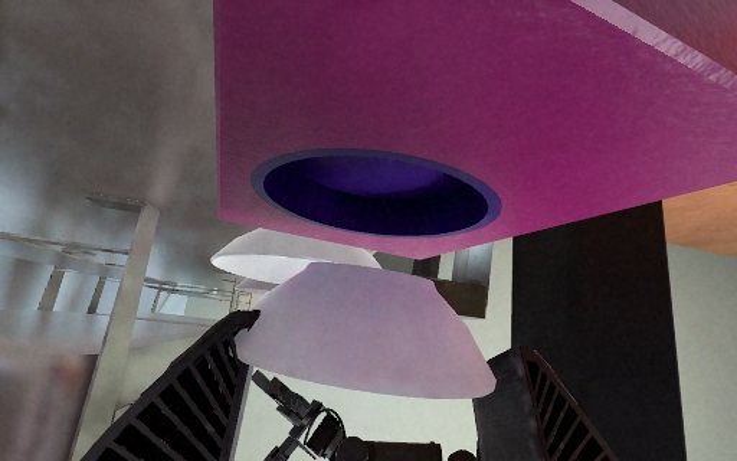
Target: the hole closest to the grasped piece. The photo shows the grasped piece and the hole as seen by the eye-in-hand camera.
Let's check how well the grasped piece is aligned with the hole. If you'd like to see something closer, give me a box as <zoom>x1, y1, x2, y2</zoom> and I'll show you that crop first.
<zoom>230, 20, 620, 410</zoom>
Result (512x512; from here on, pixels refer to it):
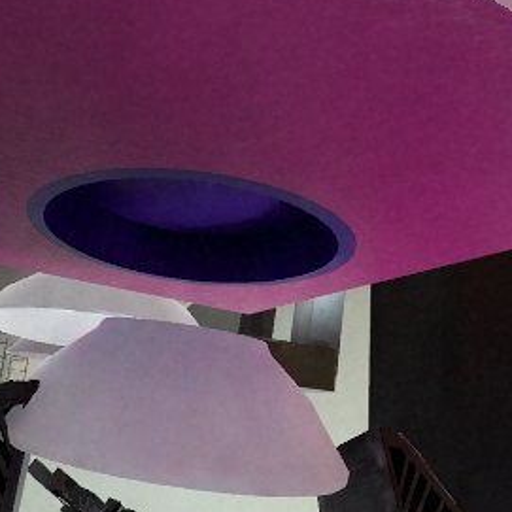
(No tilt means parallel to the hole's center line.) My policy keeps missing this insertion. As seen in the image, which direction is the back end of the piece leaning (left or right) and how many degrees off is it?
Left, 2 degrees
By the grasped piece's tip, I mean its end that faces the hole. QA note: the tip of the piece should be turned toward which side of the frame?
Left
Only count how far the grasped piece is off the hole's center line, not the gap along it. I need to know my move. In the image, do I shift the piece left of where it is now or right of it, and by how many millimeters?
Left of it, 1.3 mm
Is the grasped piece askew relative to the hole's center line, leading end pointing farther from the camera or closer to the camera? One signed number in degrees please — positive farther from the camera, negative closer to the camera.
-3
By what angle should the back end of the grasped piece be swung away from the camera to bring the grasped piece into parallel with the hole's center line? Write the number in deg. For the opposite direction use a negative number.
-3
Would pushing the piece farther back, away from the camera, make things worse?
Yes
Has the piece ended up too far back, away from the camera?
Yes
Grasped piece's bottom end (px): (184, 333)
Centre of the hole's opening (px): (188, 244)
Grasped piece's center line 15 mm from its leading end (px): (173, 403)
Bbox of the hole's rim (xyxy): [43, 178, 338, 282]
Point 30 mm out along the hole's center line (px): (172, 382)
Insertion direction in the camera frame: [0.12, -0.96, 0.26]
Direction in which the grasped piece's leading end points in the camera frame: [0.15, -0.97, 0.21]
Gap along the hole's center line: 19.2 mm
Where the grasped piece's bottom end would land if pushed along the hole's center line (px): (194, 249)
